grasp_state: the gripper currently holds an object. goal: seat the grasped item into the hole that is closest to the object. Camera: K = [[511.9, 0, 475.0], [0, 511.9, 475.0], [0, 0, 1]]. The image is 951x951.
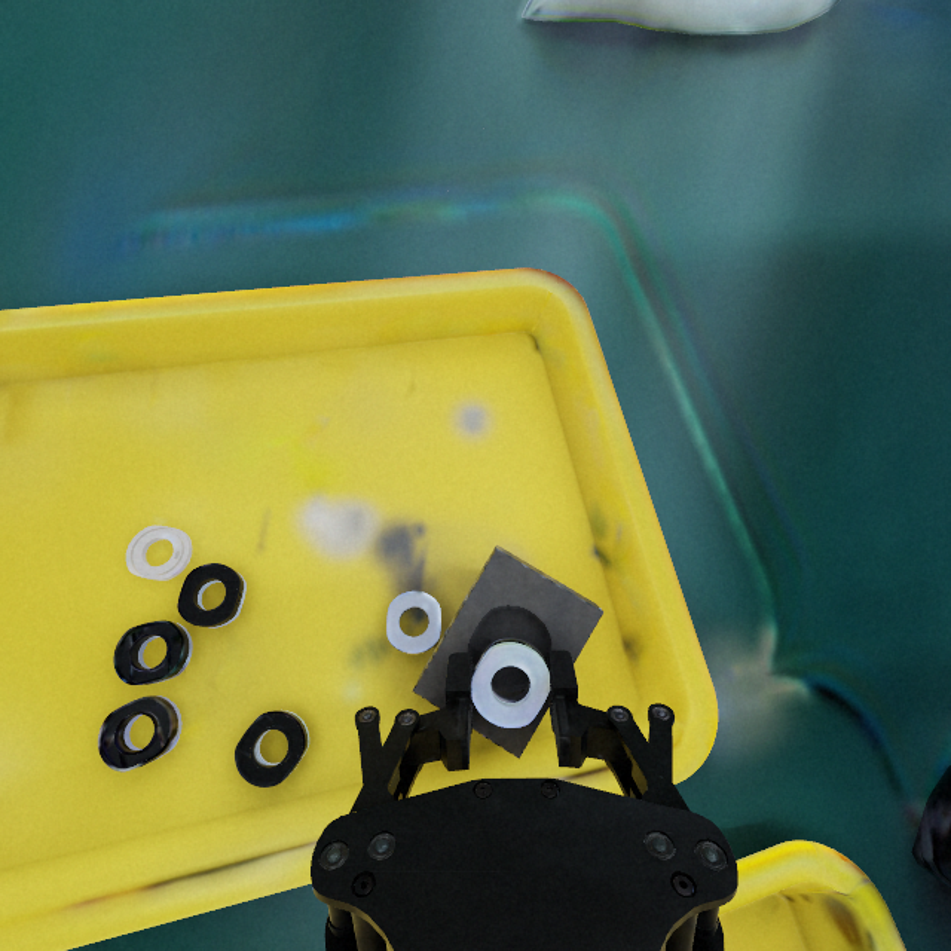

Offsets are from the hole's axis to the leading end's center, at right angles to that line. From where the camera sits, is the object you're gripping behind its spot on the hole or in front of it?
Behind
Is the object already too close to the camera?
No
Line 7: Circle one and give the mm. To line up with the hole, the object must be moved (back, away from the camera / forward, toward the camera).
Forward, toward the camera, 8.5 mm
